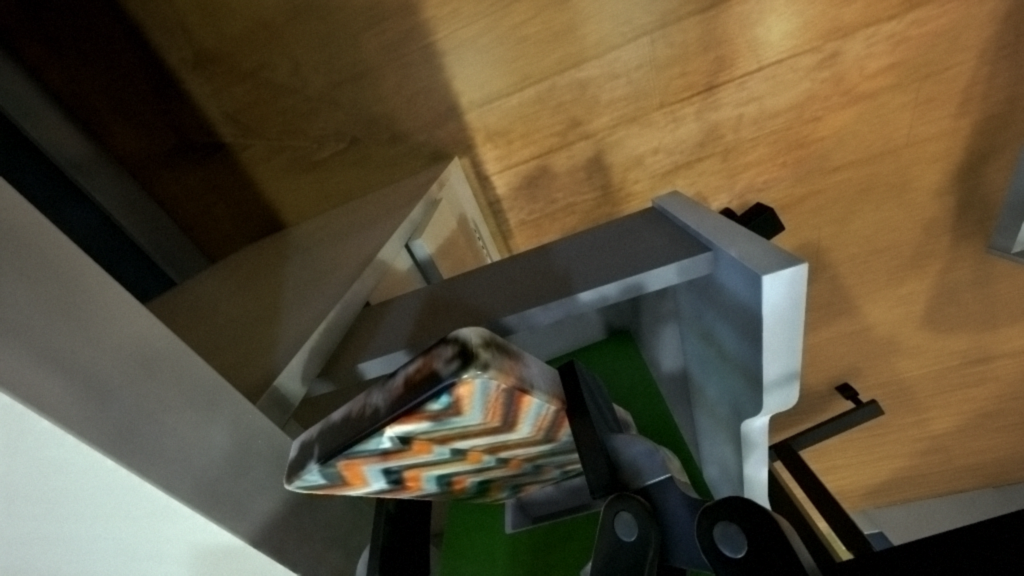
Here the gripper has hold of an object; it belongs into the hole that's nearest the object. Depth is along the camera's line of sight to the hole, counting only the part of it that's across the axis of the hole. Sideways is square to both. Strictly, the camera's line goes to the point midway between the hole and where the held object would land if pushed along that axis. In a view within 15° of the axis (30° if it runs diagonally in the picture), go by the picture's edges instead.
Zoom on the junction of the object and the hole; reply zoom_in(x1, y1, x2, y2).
zoom_in(260, 76, 760, 576)
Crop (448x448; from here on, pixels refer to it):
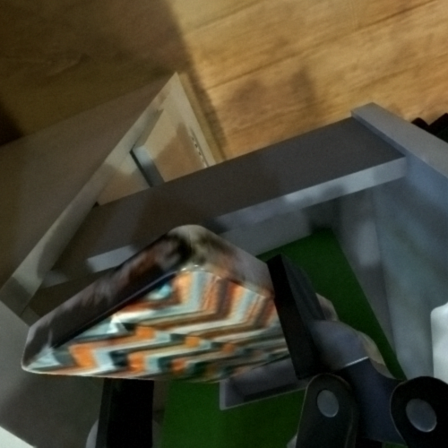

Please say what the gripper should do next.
Swing the object's back end 19° right and 12° farther from the camera, pivoting on its leading end. Shift the object 1 mm left. Then slide it straight in.

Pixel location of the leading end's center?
[271, 345]

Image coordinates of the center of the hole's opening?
[289, 374]

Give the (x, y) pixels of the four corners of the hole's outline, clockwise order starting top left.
[225, 377], [356, 339], [369, 370], [225, 407]

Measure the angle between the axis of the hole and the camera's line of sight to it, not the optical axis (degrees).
31°

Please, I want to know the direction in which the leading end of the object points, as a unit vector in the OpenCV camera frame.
[0.60, 0.46, 0.65]

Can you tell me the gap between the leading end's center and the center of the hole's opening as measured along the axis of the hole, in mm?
28 mm

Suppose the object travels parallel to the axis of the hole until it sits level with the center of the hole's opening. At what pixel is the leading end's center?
[290, 371]

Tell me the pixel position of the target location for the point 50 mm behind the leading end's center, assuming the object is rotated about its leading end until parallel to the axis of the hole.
[227, 286]
